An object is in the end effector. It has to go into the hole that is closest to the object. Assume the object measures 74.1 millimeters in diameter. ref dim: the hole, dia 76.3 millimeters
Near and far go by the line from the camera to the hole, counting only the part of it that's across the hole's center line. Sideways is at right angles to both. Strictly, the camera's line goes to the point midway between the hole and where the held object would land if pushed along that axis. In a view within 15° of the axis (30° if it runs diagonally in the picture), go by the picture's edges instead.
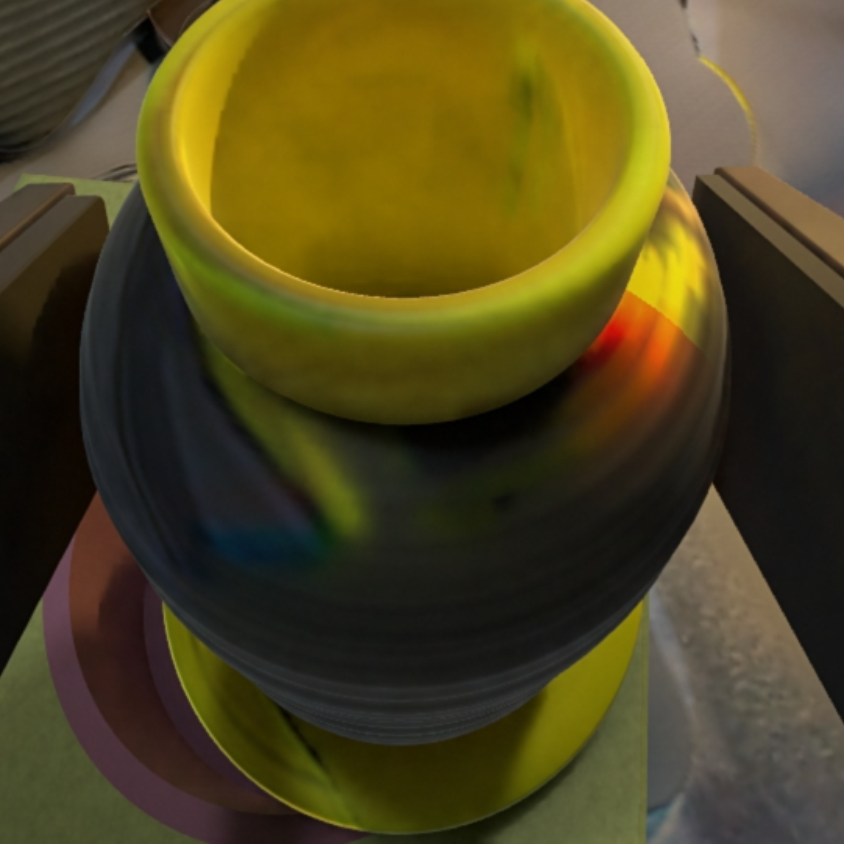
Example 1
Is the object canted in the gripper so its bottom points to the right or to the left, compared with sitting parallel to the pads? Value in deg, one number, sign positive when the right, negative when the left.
0
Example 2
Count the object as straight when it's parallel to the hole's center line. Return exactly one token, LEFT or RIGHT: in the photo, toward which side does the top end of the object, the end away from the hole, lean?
RIGHT
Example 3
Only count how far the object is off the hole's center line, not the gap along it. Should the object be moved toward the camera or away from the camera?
away from the camera
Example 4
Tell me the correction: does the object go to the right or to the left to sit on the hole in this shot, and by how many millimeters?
To the left, 12.7 millimeters
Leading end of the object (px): [404, 538]
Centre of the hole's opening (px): [302, 526]
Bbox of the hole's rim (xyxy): [69, 321, 536, 814]
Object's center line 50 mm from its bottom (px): [394, 418]
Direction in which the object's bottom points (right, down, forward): [0.00, 0.56, 0.83]
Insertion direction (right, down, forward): [0.07, 0.56, 0.83]
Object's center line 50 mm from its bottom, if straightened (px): [358, 418]
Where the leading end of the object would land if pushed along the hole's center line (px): [406, 543]
